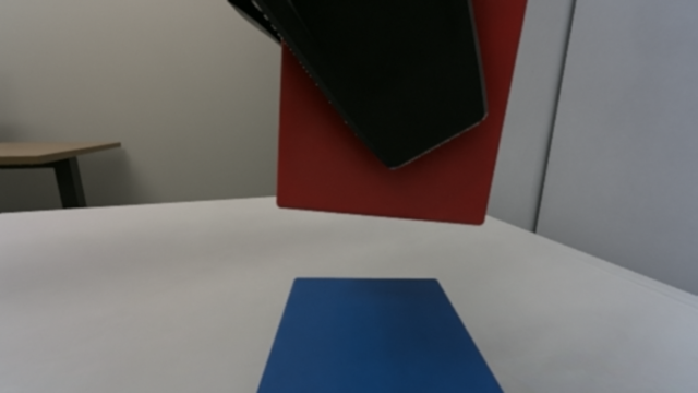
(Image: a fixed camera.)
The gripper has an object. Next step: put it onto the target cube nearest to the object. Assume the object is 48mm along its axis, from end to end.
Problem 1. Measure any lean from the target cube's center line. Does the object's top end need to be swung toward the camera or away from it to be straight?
The top end needs to be swung toward the camera.

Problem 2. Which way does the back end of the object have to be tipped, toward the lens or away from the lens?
Toward the lens

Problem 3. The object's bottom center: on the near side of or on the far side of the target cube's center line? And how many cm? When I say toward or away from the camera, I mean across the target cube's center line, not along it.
far side, 1.93 cm

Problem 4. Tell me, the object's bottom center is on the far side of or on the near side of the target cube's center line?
far side

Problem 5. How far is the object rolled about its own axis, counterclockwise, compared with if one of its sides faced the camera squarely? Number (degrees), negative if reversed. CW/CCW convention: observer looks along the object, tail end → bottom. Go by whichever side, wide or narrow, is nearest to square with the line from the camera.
+5
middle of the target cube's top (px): (372,323)
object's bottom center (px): (373,195)
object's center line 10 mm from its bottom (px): (376,161)
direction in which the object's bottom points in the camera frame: [-0.09, 0.97, 0.22]

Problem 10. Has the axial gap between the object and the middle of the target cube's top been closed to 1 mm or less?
no
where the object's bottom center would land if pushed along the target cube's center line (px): (369,284)
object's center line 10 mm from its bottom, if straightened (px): (374,161)
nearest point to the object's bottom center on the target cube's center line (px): (376,214)
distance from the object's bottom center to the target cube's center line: 1.93 cm
